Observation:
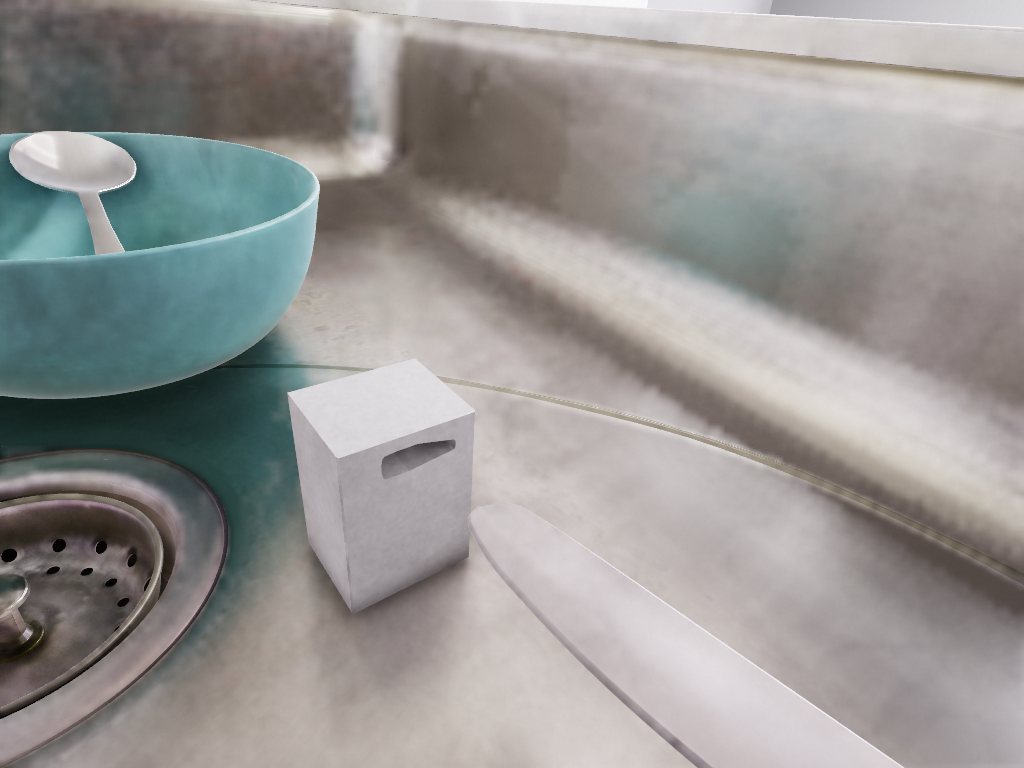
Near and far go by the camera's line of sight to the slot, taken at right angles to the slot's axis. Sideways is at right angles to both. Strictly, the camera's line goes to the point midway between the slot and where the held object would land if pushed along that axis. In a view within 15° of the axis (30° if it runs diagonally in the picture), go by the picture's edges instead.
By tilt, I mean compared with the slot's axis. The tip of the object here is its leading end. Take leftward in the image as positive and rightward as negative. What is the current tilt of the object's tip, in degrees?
7°
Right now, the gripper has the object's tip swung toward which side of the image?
Left
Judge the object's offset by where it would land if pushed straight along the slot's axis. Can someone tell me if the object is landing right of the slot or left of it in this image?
It's landing right of it.
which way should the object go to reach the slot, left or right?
left
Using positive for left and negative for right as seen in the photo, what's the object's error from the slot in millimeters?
-2 mm
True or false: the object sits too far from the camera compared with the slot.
False
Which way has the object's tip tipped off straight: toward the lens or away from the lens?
Away from the lens, by 9°.
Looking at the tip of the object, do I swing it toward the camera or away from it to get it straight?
Toward
